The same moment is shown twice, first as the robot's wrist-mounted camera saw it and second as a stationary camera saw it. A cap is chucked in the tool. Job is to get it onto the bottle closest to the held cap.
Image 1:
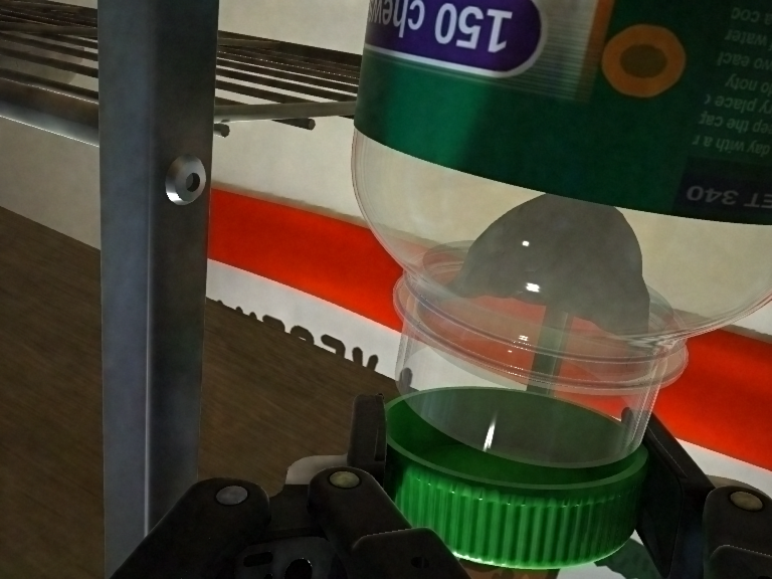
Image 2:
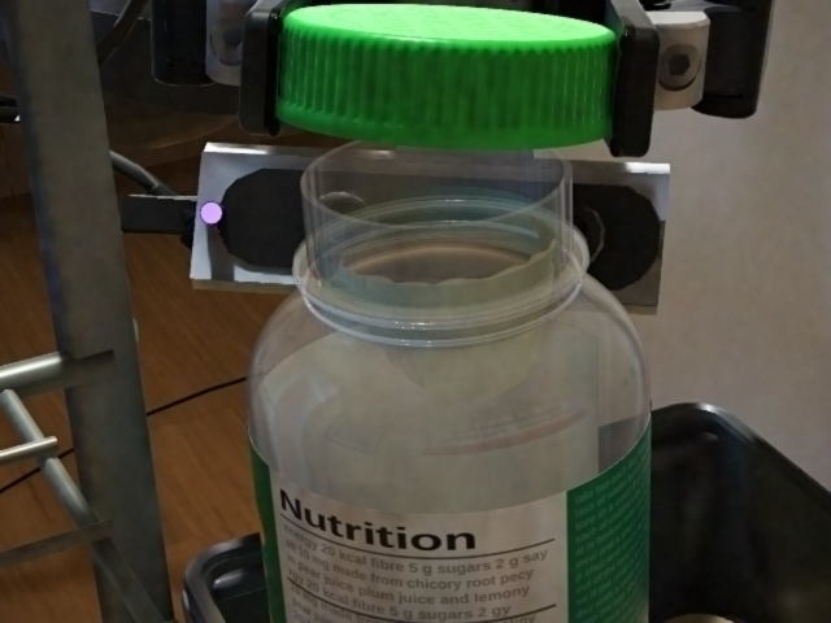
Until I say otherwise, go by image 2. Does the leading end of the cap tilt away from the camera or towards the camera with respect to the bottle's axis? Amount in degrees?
towards, 10.9°
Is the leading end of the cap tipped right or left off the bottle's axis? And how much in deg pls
left, 5.7°
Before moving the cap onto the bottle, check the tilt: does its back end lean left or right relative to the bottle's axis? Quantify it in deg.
right, 5.7°
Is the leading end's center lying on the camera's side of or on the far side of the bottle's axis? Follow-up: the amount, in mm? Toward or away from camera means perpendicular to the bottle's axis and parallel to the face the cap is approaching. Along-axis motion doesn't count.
camera's side, 9.3 mm
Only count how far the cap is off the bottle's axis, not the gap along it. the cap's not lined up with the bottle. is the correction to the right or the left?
to the left
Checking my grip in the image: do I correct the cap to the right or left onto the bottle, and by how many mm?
Left, 1.8 mm
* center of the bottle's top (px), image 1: (516, 393)
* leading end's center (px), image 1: (507, 428)
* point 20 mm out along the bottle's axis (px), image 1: (496, 474)
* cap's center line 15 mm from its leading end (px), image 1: (501, 491)
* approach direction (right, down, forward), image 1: [0.14, -0.92, -0.36]
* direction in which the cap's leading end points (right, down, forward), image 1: [0.06, -0.98, -0.18]
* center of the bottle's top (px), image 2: (435, 172)
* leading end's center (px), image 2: (443, 118)
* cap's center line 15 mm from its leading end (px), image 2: (448, 31)
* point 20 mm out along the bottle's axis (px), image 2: (430, 68)
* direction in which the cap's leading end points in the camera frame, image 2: [-0.05, 0.96, 0.28]
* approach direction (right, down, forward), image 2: [0.05, 0.89, 0.46]
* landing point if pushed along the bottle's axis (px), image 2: (446, 191)
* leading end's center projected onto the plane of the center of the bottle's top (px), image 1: (520, 373)
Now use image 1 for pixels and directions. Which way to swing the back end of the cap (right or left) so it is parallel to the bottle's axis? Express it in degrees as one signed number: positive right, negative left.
-7.8
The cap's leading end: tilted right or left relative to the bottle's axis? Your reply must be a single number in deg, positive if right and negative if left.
-7.8
